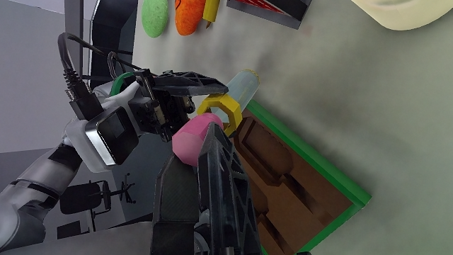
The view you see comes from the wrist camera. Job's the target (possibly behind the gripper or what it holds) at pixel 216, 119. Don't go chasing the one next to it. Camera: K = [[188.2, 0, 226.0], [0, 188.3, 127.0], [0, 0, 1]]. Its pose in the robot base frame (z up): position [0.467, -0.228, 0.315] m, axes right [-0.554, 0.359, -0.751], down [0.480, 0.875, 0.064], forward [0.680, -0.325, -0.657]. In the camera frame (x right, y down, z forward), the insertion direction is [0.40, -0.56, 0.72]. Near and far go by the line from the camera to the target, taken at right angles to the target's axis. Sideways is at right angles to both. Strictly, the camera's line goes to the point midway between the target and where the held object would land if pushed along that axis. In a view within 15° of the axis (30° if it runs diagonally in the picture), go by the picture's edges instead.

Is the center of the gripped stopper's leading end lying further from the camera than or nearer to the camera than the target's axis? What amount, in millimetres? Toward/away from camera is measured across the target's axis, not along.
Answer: 0.4 mm nearer
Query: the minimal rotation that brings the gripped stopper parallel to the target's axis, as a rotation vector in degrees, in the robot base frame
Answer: [0, 9, -6]
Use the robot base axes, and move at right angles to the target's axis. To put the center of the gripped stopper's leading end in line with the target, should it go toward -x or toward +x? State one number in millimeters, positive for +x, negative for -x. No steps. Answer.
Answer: +0.4
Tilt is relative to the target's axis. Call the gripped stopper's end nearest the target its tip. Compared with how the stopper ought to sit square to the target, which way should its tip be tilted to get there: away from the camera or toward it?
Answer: Toward it
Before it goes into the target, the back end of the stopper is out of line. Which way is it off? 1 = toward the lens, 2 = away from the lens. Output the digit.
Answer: 1
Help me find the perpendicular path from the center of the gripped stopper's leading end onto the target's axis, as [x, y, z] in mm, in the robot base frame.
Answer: [0.4, 0.6, -0.4]
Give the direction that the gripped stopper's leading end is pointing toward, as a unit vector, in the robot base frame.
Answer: [0.19, -0.57, -0.80]
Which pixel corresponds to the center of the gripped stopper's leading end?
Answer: (211,123)
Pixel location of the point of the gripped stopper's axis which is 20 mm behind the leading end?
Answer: (201,136)
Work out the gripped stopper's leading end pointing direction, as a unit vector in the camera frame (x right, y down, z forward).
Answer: [0.29, -0.46, 0.84]
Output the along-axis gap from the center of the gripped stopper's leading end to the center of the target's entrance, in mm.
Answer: 7.1
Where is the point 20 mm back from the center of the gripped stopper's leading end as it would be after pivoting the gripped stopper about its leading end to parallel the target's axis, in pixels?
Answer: (199,138)
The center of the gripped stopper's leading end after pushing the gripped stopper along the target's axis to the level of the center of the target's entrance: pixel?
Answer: (215,118)
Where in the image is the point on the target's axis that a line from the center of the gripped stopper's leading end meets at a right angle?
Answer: (212,124)
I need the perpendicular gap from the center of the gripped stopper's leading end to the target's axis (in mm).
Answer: 0.8
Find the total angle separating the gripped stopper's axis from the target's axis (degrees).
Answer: 10.9
